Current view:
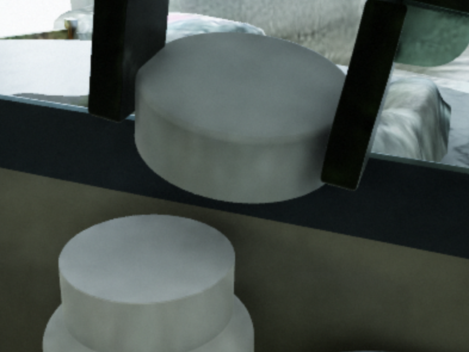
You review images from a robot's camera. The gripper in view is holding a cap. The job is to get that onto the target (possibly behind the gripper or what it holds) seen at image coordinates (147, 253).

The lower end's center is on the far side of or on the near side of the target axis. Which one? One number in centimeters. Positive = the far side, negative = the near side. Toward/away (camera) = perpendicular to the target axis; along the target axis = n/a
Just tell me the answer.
0.39
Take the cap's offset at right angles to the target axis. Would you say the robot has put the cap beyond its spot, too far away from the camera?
Yes
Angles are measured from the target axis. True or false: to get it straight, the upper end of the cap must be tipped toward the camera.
False
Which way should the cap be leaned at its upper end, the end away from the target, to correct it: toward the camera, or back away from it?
Back away from it
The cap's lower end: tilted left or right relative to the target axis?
Left
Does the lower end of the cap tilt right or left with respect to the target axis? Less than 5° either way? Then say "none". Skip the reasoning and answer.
none
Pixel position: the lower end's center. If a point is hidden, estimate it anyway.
(239, 138)
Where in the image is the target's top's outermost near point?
(141, 304)
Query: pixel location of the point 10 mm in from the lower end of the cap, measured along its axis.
(244, 100)
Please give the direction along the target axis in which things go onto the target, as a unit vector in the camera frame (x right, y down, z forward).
[-0.02, 0.92, 0.40]
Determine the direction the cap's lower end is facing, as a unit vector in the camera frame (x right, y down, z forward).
[-0.10, 0.80, 0.60]
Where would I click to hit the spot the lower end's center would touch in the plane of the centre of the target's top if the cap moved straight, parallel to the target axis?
(236, 244)
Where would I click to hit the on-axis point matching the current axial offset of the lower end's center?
(144, 144)
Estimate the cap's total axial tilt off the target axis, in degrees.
14.0
